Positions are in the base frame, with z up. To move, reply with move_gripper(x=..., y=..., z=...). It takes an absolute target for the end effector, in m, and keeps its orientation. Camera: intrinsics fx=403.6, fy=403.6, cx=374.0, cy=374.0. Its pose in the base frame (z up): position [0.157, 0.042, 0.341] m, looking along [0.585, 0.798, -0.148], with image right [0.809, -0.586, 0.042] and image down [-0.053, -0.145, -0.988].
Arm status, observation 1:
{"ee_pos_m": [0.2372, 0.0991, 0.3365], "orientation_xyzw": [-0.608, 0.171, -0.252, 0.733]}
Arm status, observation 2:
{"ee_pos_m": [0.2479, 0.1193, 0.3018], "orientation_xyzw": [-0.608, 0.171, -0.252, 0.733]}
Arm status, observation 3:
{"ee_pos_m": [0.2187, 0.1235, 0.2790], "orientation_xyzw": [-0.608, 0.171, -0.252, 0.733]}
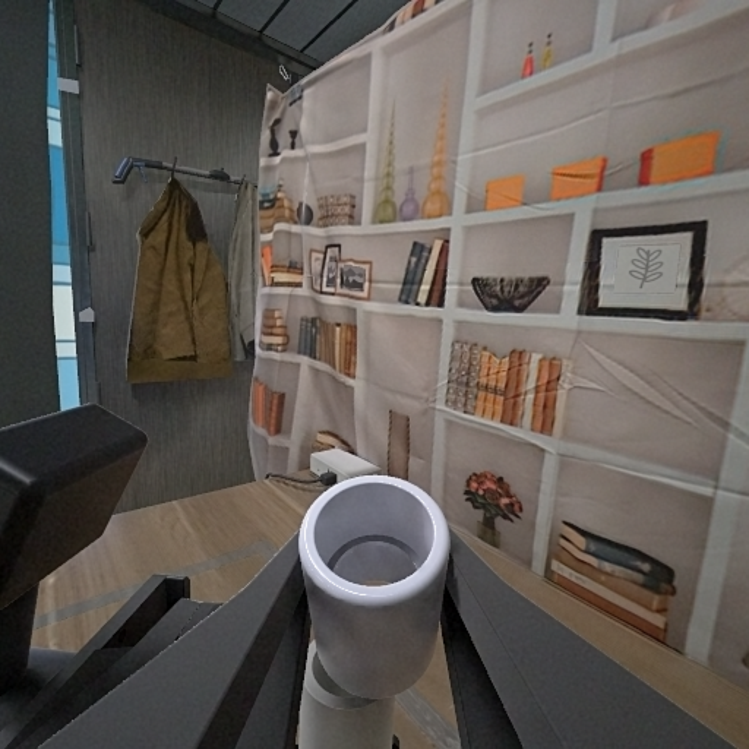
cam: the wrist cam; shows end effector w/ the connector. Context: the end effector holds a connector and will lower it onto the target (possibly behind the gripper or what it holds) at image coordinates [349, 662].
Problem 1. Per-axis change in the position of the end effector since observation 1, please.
[-0.0185, 0.0244, -0.0575]
